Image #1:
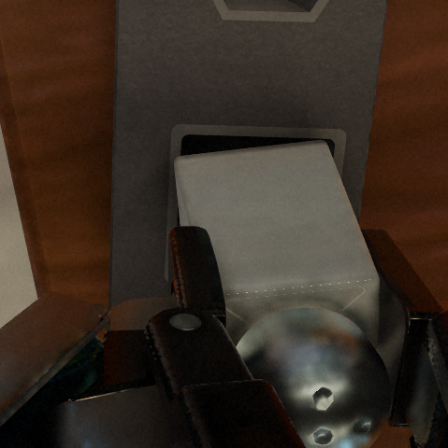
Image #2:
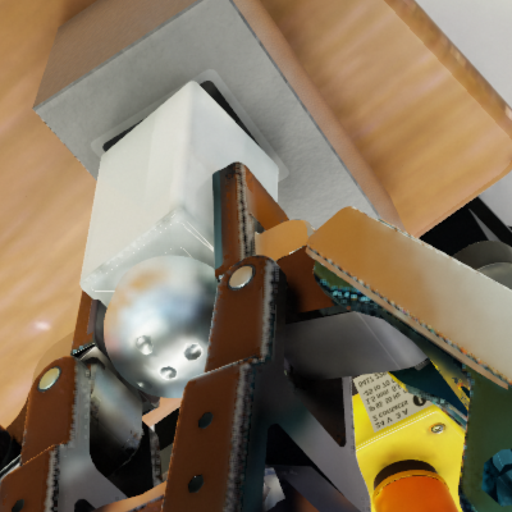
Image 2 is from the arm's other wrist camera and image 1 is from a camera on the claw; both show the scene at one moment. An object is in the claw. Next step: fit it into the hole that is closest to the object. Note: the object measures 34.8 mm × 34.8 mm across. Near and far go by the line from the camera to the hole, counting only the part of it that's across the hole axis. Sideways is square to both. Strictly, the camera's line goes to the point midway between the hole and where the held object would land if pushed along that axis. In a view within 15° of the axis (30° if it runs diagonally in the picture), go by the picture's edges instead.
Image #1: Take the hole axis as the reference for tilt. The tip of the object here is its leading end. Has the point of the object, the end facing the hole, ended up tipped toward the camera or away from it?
Toward the camera
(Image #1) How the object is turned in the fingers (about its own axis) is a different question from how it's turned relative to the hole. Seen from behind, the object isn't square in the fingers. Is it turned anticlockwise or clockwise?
anticlockwise
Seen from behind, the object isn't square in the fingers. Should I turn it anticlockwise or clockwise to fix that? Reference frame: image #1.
clockwise
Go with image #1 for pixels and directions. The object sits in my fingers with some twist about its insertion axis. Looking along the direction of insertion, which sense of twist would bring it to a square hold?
Clockwise
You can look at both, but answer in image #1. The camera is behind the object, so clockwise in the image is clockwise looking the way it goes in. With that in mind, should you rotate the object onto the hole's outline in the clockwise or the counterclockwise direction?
Rotate it in the clockwise direction.
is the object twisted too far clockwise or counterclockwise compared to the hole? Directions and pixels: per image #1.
counterclockwise
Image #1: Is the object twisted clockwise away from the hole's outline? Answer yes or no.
No
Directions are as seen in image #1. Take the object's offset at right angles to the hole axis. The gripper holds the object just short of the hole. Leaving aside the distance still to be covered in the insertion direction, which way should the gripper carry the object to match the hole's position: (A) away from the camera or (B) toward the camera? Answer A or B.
B
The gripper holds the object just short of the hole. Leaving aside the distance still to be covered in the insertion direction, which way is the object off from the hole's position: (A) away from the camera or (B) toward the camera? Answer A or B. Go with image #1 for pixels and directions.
A
